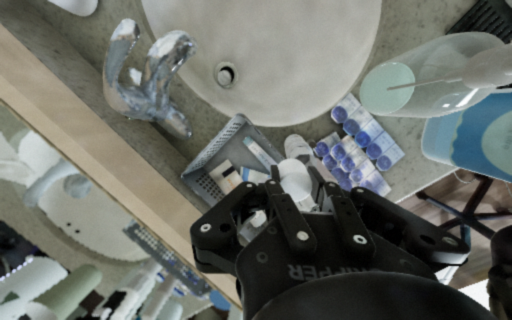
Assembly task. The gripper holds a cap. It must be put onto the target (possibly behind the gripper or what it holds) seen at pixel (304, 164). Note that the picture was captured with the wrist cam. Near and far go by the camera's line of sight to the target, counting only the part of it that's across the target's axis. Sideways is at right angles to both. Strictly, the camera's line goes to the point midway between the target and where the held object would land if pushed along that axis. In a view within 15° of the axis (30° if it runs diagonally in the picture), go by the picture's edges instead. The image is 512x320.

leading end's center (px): [290, 172]
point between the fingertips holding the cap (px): [291, 173]
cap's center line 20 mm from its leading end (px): [292, 180]
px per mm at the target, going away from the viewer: 0.8

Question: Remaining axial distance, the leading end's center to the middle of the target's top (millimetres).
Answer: Can't tell exactly from this far: probably 0 to 13 mm. A closer look would settle it.
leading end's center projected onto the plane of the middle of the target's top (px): [289, 170]
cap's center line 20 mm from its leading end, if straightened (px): [291, 179]

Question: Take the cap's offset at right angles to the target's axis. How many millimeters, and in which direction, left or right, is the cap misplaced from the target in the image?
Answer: 17.3 mm, left

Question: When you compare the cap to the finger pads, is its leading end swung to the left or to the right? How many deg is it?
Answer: 1° right
